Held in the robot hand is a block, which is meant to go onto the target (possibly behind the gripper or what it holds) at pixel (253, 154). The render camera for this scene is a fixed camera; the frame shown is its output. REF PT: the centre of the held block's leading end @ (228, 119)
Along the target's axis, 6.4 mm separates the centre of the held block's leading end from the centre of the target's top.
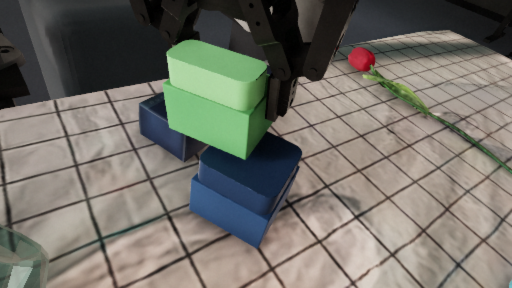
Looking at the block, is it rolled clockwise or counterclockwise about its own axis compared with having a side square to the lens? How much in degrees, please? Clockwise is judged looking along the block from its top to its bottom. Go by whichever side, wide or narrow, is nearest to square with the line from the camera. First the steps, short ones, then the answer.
Across its bottom, its midline runs from (193, 105) to (265, 133)
Square to the camera, that would run from (186, 117) to (268, 120)
So it's rolled about 29° clockwise
Answer: 29° clockwise
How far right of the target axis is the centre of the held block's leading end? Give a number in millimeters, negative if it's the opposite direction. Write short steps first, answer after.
Bottom at (228, 119), target at (253, 154)
Gap along the axis ≈ 6.4 mm
Pushed straight on, it lands at (227, 125)
Its miss has a component of 32.0 px left
Scale that way ≈ 1.35 px/mm
Offset = 32.0 / 1.35 = 23.7 mm
Answer: -23.7
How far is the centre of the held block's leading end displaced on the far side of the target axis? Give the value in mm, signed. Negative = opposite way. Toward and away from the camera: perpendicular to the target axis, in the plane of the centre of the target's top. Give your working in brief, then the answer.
Bottom at (228, 119), target at (253, 154)
Gap along the axis ≈ 6.4 mm
Pushed straight on, it lands at (227, 125)
Its miss has a component of 22.6 px away from the camera
Scale that way ≈ 0.89 px/mm
Offset = 22.6 / 0.89 = 25.4 mm
Answer: +25.4
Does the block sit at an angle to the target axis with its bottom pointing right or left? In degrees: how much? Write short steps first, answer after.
Bottom at (228, 119)
50 mm back along its center line: (229, 59)
If it were straight, that would be at (237, 59)
The difference has a component of 8.0 px left
At about 1.56 px/mm, that's 8.0 / 1.56 = 5.1 mm
Its top leans asin(5.1 / 50) = 6° that way, so its bottom points right
Answer: 6° right
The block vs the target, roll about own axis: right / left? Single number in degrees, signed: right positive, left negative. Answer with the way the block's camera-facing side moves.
+1
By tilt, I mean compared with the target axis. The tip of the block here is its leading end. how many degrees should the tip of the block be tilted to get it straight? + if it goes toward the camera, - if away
+2°
